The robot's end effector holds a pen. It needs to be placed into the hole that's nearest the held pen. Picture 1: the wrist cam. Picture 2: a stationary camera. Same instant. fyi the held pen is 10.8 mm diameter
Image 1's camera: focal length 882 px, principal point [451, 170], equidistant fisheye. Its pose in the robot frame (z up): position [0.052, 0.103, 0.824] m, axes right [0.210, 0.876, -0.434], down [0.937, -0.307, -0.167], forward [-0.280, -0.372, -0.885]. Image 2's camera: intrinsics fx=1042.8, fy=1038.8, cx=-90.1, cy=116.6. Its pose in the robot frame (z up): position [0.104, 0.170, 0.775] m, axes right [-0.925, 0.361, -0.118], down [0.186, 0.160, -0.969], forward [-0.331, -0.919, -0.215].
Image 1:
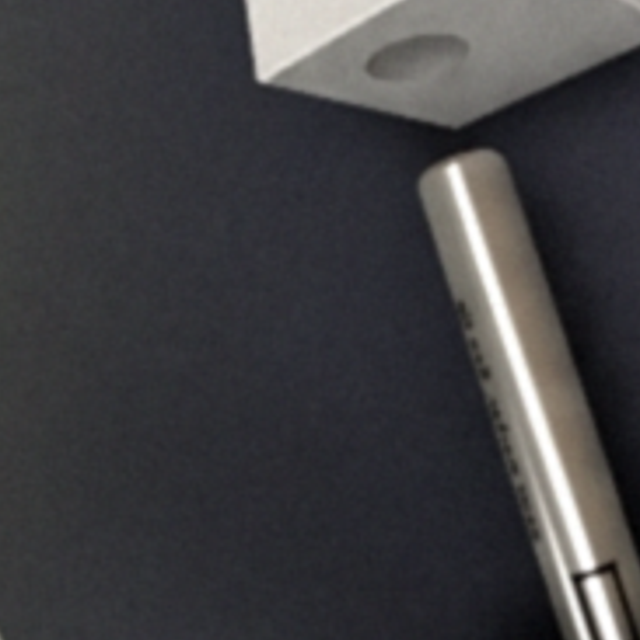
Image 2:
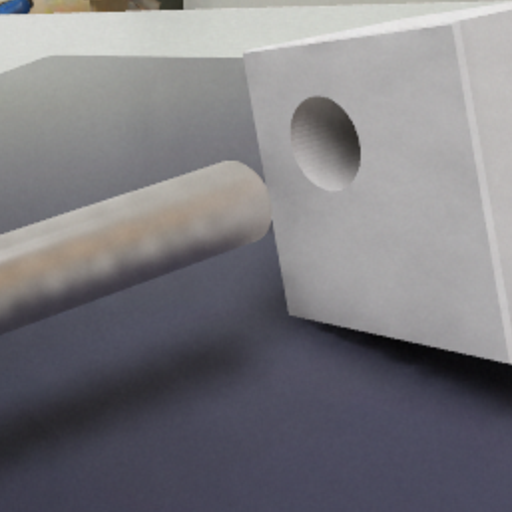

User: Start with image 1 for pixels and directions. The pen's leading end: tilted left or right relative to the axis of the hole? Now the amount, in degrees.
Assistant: 5.2° left
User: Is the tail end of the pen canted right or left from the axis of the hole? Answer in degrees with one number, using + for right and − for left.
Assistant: 5.2
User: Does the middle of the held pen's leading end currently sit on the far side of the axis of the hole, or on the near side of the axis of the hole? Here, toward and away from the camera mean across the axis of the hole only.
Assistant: Far side
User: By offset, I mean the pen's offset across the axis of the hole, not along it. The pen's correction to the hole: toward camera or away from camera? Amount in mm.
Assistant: Toward camera, 4 mm.
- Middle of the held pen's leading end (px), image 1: [459, 166]
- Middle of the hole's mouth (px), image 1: [417, 58]
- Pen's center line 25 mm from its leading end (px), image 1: [525, 366]
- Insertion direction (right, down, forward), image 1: [-0.21, -0.94, 0.28]
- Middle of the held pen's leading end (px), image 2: [245, 199]
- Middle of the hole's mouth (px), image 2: [324, 143]
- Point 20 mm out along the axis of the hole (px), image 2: [196, 174]
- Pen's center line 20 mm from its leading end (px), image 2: [119, 243]
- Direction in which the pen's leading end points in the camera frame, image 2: [0.89, -0.23, 0.40]
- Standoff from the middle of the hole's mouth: 13 mm
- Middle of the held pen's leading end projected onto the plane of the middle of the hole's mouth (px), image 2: [326, 178]
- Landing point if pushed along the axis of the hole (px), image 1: [436, 68]
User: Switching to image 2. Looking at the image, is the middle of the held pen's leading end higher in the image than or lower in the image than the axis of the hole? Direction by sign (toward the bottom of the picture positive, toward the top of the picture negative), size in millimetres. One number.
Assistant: 4
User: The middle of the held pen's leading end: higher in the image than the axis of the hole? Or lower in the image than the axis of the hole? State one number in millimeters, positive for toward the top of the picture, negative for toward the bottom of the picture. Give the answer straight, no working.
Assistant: -4
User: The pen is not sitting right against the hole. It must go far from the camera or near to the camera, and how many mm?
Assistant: Near to the camera, by 2 mm.
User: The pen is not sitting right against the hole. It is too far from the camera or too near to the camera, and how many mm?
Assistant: Too far from the camera, by 2 mm.
